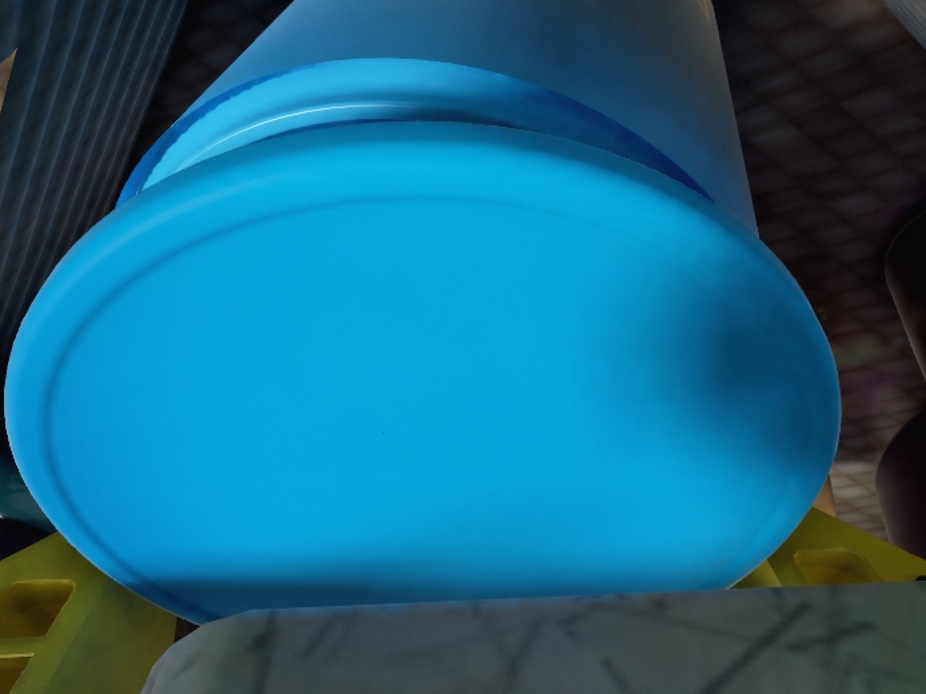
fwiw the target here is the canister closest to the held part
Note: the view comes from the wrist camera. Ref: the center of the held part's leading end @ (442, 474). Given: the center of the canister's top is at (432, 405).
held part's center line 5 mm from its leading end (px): (441, 505)
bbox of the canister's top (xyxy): [118, 98, 755, 573]
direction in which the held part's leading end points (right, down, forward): [-0.05, -0.72, 0.69]
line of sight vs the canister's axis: 48°
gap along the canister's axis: 11.7 mm
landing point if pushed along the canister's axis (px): (457, 411)
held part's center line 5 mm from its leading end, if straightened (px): (434, 504)
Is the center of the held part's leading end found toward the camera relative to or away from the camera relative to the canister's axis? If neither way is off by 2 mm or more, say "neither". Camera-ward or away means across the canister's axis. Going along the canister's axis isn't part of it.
neither
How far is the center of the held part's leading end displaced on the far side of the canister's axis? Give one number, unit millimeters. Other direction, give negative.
0.0
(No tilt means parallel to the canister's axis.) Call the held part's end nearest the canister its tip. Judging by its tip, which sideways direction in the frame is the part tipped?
Left
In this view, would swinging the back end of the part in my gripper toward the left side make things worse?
No
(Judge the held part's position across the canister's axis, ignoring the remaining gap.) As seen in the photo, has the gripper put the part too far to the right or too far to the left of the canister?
It has put it too far to the right.
